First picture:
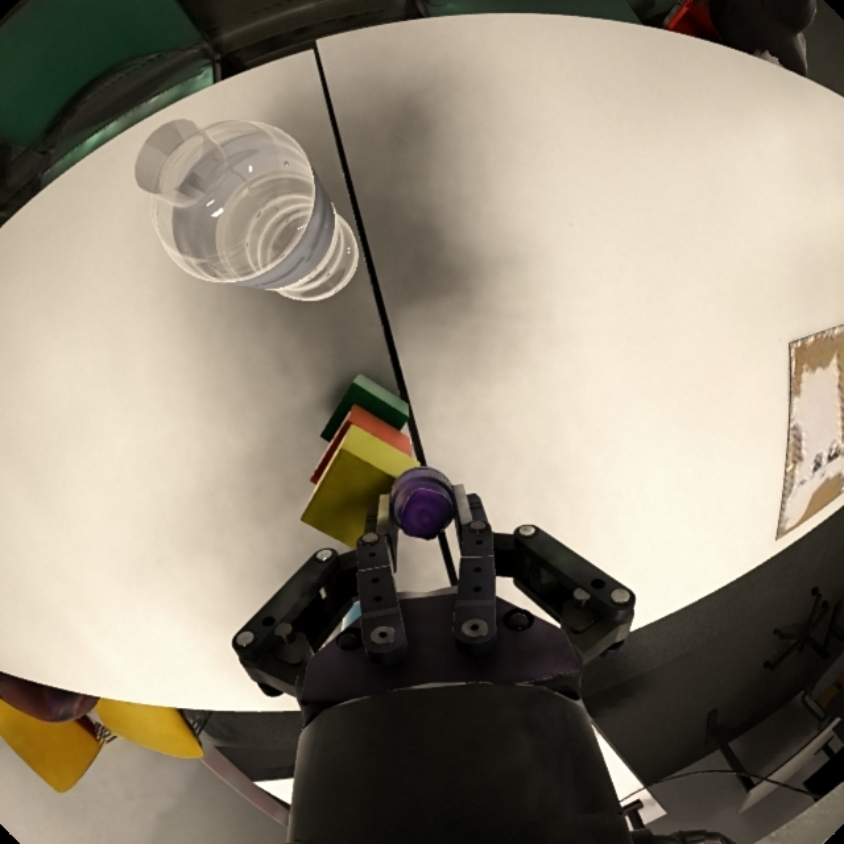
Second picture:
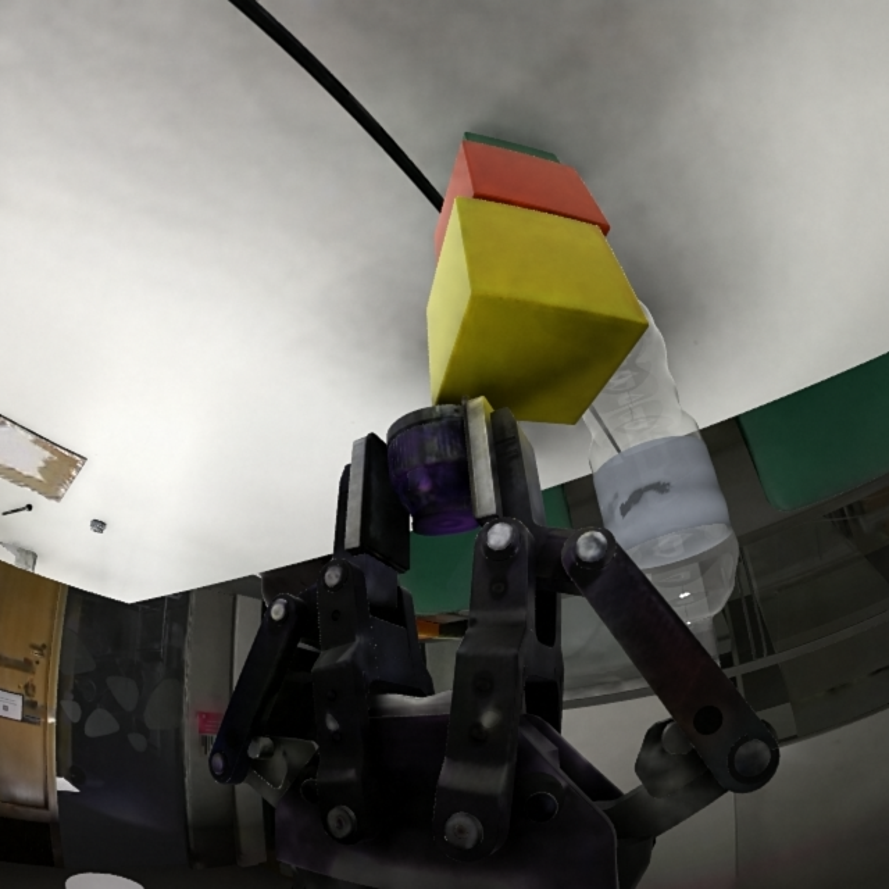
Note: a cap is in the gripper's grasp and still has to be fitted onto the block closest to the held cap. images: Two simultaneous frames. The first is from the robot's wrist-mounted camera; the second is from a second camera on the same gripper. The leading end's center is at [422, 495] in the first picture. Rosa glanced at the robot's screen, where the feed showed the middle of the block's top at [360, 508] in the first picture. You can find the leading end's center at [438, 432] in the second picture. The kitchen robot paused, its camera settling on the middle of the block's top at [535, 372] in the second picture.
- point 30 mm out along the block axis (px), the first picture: [354, 536]
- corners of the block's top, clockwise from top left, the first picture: [340, 446], [425, 494], [378, 562], [298, 520]
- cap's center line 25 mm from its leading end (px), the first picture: [423, 514]
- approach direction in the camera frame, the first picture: [-0.05, -0.24, 0.97]
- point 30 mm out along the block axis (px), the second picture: [556, 467]
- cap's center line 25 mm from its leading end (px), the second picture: [448, 510]
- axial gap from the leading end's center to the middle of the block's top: 5.5 mm
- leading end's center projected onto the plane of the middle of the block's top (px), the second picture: [437, 417]
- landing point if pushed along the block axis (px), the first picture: [421, 491]
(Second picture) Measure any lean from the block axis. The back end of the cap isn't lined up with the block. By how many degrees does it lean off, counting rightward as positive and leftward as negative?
+2°
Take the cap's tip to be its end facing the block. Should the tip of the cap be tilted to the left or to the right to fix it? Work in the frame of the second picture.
The tip should be tilted to the right.
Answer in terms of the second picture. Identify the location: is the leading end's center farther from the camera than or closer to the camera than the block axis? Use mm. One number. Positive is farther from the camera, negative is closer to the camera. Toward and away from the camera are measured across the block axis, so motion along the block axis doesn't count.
15.5
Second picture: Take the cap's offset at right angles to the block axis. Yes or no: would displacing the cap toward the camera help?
Yes
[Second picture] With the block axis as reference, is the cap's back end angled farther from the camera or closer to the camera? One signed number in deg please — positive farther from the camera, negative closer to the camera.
4
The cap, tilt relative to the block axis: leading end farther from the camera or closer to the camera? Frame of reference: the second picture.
closer
